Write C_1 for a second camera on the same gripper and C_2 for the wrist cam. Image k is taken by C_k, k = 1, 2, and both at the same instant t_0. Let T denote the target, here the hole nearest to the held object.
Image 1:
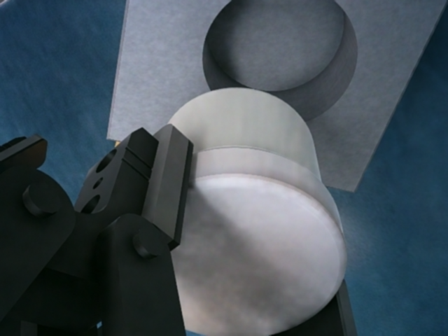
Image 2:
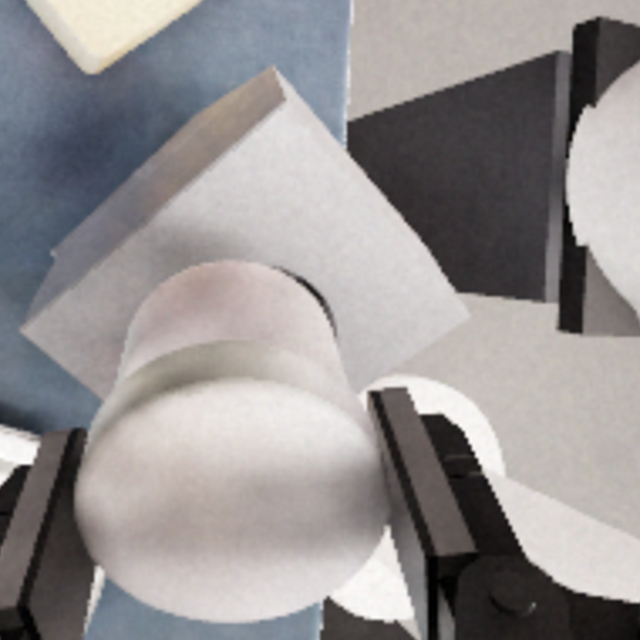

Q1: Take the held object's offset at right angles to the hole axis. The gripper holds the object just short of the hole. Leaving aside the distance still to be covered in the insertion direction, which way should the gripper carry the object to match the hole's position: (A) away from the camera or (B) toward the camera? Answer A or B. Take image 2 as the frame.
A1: A
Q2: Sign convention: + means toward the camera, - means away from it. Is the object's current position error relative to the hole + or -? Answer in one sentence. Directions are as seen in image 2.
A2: The error is +.
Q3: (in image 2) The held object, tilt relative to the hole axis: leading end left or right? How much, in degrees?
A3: 0°
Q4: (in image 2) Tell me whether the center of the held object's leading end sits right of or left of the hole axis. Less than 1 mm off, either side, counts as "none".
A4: Left
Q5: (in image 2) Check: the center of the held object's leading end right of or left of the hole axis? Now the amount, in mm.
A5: Left, 4.3 mm
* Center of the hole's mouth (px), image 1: (279, 60)
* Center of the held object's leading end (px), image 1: (236, 153)
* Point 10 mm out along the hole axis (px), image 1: (281, 73)
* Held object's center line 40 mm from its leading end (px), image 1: (235, 242)
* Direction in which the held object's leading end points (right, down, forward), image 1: [0.03, -0.57, 0.82]
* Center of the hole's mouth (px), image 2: (246, 343)
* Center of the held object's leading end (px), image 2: (230, 348)
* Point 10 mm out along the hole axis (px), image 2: (247, 363)
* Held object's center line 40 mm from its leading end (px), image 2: (232, 475)
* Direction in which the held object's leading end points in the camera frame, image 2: [-0.02, -0.40, 0.91]
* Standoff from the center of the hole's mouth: 34.0 mm
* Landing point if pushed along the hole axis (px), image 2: (229, 280)
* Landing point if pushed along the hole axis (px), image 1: (236, 102)
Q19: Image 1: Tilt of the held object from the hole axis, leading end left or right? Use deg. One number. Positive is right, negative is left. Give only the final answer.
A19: 0
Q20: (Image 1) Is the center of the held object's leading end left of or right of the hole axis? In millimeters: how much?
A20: Left, 15.8 mm
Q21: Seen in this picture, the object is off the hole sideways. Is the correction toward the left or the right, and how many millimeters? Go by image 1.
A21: Toward the right, 15.8 mm
